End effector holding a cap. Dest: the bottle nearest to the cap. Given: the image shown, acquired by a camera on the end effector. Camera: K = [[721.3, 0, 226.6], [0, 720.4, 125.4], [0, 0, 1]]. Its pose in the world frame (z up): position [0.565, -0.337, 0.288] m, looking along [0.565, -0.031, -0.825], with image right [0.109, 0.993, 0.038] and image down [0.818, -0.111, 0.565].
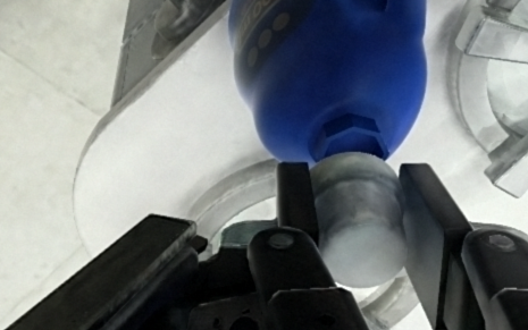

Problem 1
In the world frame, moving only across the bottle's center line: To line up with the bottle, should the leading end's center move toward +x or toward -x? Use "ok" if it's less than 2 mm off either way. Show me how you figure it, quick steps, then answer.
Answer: Move to the right ≈ 3.6 mm, along [-0.20, 0.98, 0.00]
Move further from the camera ≈ 6.4 mm, along [0.98, 0.20, 0.00]
x: 3.6 × -0.2 + 6.4 × 0.98 = 5.6 mm
Final answer: +x

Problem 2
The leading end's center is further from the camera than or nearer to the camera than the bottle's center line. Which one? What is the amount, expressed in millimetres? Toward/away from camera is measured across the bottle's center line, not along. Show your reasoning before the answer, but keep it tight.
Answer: Leading end at (348, 194), bottle at (353, 157)
Gap along the axis ≈ 21.4 mm
Pushed straight on, it lands at (334, 142)
Its miss has a component of 19.0 px nearer to the camera
Scale that way ≈ 2.96 px/mm
Offset = 19.0 / 2.96 = 6.4 mm
Final answer: 6.4 mm nearer

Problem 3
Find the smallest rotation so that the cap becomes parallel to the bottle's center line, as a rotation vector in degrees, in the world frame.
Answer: [-2, 6, 0]

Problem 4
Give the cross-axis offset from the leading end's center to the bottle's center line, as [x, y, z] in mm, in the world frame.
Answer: [5.6, 4.8, 0.0]

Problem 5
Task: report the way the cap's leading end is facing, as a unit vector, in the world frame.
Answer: [0.11, 0.03, -0.99]

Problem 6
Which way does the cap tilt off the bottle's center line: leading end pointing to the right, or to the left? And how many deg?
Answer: 1° right

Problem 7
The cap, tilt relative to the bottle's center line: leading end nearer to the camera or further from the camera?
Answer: further

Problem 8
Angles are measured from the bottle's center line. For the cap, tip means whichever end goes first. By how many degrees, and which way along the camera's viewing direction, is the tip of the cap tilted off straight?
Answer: 6° away from the camera

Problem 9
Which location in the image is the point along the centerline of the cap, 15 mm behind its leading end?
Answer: (358, 232)

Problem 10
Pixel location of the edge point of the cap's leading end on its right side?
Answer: (399, 181)

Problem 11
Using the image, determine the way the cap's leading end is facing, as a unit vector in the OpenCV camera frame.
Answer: [0.01, -0.48, 0.88]
